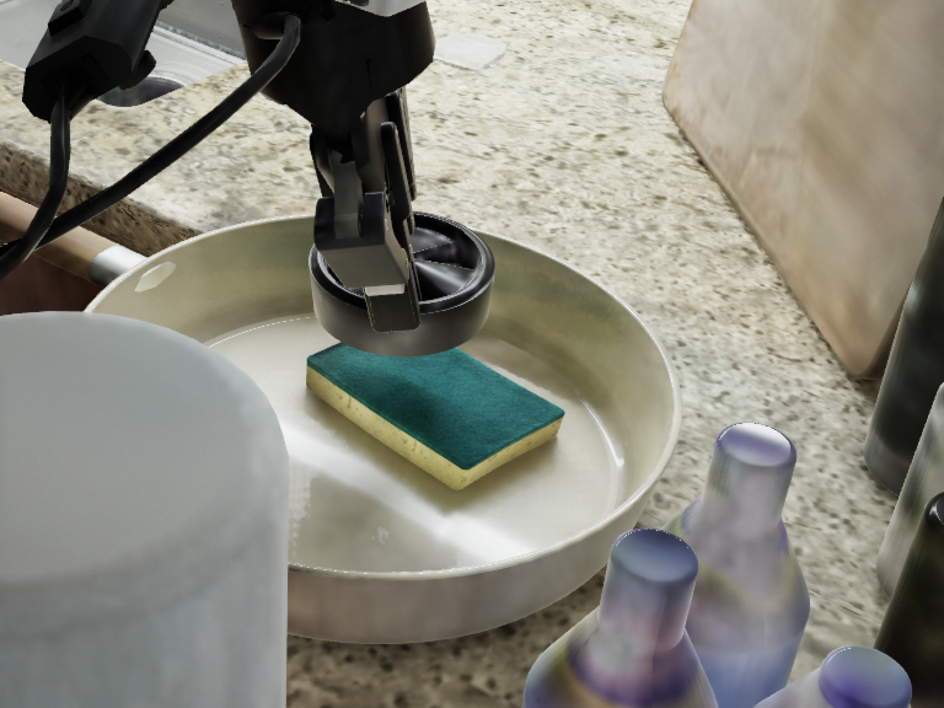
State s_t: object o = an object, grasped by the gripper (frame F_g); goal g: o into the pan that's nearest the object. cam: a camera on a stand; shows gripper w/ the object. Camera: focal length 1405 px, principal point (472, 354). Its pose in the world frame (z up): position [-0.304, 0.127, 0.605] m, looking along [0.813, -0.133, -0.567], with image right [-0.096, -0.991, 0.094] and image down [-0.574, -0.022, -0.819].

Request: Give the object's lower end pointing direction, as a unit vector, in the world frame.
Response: [0.02, -0.03, -1.00]
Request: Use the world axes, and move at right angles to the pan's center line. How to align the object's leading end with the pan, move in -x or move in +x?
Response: -x
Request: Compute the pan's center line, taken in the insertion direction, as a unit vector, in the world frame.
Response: [0.00, 0.00, -1.00]
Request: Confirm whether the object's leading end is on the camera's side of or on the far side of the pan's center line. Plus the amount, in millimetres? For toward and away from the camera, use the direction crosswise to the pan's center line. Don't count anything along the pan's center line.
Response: far side, 35 mm
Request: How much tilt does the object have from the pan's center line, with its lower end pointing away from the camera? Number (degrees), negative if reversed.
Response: 1
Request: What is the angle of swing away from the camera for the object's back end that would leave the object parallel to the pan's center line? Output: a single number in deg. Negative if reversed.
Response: 1
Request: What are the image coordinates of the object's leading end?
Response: (401, 303)
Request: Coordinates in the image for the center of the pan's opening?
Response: (377, 362)
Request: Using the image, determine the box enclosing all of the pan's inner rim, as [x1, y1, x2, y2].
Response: [66, 214, 673, 570]
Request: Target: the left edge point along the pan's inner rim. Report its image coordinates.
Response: (74, 340)
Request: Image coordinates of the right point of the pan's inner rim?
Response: (672, 383)
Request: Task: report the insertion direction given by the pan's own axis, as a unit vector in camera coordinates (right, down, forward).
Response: [-0.09, 0.82, 0.57]
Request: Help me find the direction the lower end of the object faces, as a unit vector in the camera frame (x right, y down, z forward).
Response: [-0.06, 0.81, 0.59]
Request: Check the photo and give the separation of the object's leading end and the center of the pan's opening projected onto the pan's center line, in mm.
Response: 11 mm
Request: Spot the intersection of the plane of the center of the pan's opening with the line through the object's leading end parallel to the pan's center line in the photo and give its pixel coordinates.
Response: (399, 322)
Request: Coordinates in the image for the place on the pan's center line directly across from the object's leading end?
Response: (378, 343)
